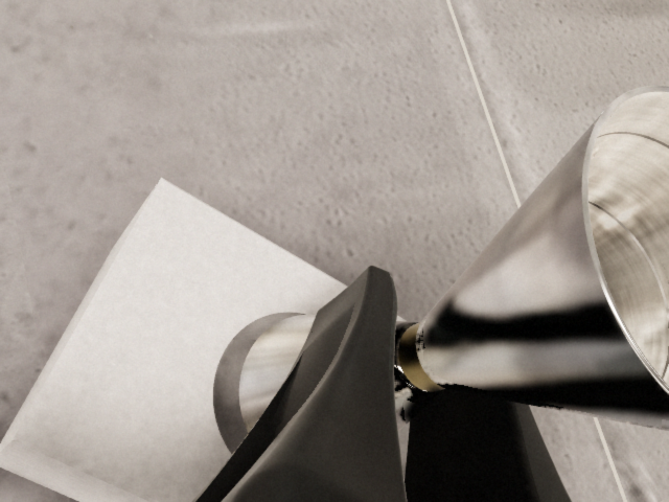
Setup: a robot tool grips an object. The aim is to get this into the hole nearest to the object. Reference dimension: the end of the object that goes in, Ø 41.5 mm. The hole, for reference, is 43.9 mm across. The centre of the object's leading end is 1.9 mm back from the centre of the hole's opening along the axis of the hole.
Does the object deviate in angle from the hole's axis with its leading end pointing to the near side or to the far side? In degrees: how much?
0°
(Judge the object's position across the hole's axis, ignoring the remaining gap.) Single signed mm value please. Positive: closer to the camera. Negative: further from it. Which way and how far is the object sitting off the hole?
-4.4
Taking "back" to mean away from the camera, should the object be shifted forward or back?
forward
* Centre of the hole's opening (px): [297, 397]
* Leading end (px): [316, 395]
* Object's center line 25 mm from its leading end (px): [367, 378]
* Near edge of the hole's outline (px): [217, 425]
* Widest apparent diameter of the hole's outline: 179 px
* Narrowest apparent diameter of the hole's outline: 158 px
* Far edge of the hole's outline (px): [367, 372]
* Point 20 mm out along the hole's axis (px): [334, 384]
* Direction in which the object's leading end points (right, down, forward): [-0.47, 0.32, 0.83]
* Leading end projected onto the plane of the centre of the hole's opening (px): [313, 396]
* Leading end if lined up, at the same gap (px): [300, 396]
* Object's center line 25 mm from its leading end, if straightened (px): [367, 378]
